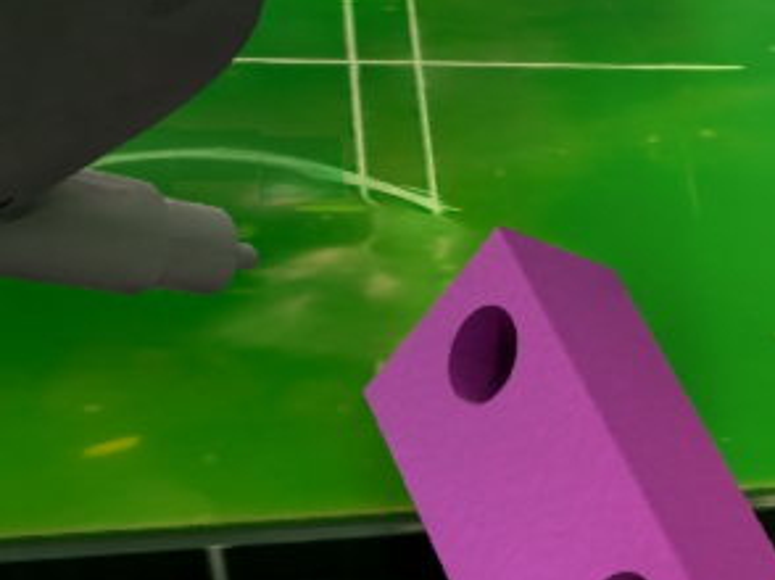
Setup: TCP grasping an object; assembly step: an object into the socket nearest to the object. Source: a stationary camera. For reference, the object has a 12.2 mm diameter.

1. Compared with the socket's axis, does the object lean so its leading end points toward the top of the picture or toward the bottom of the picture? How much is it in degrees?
7° up

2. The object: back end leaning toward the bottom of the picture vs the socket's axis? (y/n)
yes

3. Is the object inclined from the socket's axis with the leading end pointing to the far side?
yes

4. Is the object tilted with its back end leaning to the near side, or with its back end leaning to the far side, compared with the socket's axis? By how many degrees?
7° to the near side

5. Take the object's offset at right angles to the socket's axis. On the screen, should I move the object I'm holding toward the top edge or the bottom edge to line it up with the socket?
bottom

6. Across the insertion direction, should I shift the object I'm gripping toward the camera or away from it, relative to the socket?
I should shift it toward the camera.

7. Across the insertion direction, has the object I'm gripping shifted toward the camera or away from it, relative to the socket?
It has shifted away from the camera.

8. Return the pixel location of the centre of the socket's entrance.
(482, 354)

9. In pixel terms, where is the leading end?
(256, 258)

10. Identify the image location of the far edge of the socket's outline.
(451, 344)

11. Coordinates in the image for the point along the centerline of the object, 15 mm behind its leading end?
(135, 238)

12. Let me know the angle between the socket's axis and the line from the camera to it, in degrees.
52

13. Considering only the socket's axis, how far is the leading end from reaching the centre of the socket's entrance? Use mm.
32.0 mm

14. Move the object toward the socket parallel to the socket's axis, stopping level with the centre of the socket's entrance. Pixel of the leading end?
(479, 331)

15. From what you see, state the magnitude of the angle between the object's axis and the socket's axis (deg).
10
